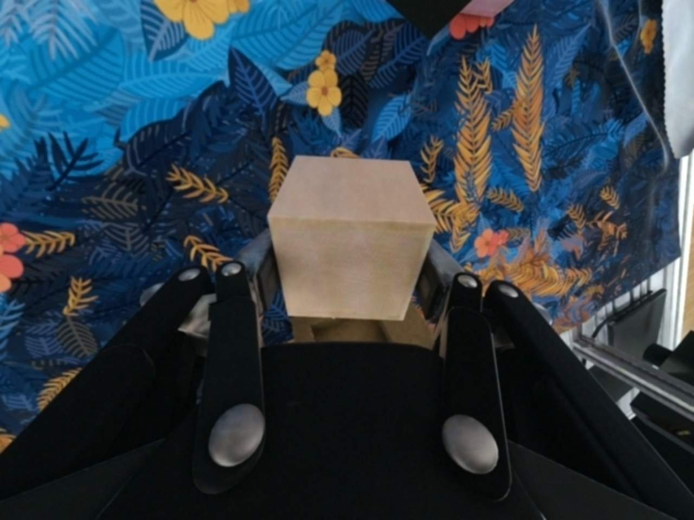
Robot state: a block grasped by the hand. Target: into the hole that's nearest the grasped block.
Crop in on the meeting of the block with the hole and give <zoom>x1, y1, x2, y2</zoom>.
<zoom>200, 130, 590, 520</zoom>
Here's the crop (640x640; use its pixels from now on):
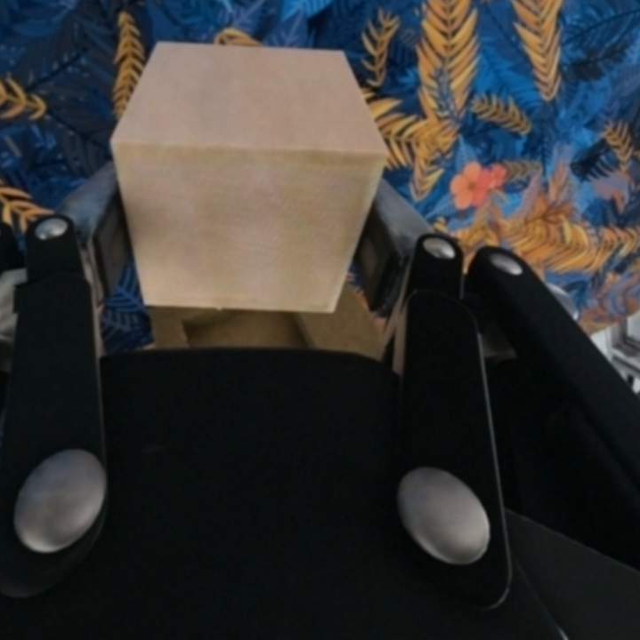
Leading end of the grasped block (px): (240, 241)
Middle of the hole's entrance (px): (252, 350)
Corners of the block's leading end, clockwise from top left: (171, 188), (312, 194), (333, 313), (143, 305)
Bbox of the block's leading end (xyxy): [143, 188, 333, 313]
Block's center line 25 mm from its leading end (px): (244, 188)
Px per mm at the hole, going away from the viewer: 1.9
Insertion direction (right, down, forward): [0.08, 0.72, 0.69]
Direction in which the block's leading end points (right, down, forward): [-0.04, 0.74, 0.68]
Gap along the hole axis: 81.8 mm
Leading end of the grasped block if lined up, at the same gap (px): (239, 243)
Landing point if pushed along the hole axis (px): (253, 349)
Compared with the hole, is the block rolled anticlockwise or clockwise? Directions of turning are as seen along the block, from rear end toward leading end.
Clockwise
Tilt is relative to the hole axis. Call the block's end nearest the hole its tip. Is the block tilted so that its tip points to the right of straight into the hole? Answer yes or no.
no
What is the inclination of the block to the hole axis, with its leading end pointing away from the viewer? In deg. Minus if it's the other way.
-1
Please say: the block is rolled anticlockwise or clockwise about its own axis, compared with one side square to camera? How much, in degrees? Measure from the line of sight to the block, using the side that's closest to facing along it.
1° anticlockwise
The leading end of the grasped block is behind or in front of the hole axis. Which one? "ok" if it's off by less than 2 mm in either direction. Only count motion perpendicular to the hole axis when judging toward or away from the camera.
ok
